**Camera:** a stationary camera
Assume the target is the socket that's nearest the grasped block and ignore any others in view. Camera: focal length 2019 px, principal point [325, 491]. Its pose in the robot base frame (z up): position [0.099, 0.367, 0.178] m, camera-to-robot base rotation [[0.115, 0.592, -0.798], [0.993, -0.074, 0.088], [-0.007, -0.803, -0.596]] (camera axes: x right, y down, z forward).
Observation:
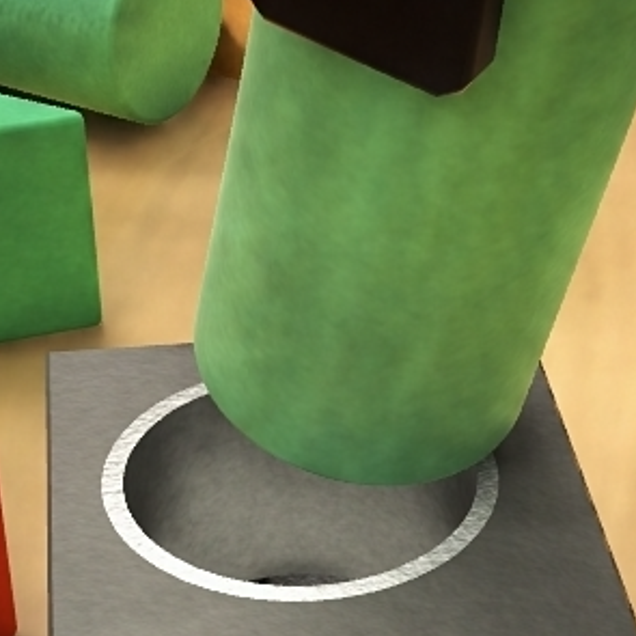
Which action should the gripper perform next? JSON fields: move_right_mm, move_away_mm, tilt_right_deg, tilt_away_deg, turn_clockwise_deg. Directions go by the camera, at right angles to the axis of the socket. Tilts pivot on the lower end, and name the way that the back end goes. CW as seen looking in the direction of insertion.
{"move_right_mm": -6.7, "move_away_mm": -12.4, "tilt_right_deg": -11, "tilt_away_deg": 14, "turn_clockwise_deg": 0}
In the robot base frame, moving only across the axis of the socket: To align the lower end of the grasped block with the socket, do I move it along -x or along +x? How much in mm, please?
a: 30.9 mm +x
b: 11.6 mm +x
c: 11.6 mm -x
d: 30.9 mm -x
b
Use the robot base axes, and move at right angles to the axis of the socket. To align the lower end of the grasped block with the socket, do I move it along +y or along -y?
-y
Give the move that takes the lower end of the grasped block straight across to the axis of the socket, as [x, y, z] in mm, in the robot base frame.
[11.6, -8.1, 0.0]
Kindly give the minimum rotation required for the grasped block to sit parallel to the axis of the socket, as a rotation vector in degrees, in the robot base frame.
[9, -15, 0]
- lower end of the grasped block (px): [359, 359]
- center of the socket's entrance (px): [300, 474]
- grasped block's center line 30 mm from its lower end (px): [415, 160]
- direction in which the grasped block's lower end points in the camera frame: [-0.18, 0.62, 0.76]
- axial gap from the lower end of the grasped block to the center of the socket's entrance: 7.0 mm
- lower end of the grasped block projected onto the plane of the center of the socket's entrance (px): [359, 410]
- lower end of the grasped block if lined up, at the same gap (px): [299, 421]
